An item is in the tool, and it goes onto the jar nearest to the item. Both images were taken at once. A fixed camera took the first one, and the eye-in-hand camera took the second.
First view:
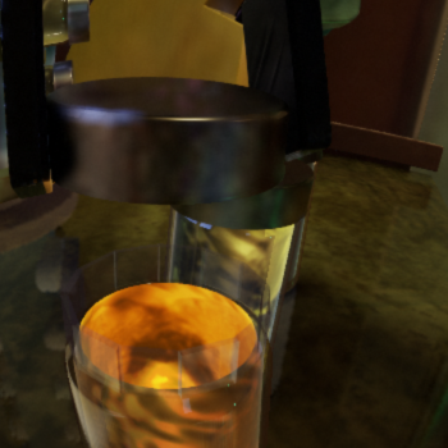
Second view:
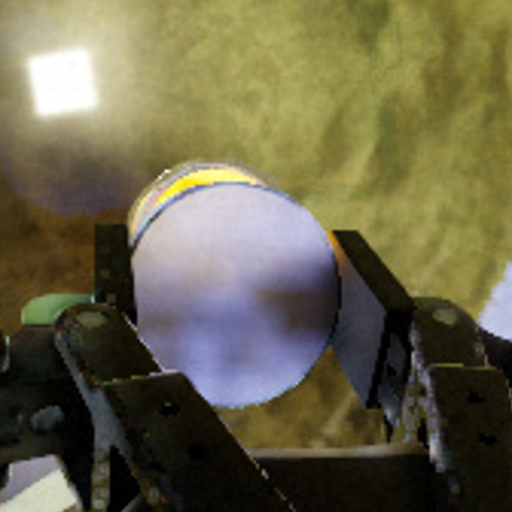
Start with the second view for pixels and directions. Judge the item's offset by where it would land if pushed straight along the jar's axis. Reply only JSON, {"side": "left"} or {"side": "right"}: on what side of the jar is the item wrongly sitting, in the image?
{"side": "left"}

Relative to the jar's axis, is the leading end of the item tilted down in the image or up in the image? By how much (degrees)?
up, 1°

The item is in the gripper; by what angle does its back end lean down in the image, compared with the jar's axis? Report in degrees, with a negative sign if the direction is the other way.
1

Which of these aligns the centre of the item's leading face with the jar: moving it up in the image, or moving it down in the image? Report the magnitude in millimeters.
up, 11.4 mm

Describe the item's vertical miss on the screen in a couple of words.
Too far down
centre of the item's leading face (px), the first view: (165, 160)
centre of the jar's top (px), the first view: (167, 288)
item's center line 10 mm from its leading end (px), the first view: (169, 108)
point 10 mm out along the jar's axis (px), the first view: (168, 239)
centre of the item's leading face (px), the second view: (223, 289)
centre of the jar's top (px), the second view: (221, 239)
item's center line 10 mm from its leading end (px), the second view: (230, 291)
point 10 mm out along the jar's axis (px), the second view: (226, 238)
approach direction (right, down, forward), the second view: [0.03, 0.10, 0.99]
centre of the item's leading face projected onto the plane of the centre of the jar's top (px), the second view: (213, 287)
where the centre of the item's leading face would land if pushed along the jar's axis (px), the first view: (160, 259)
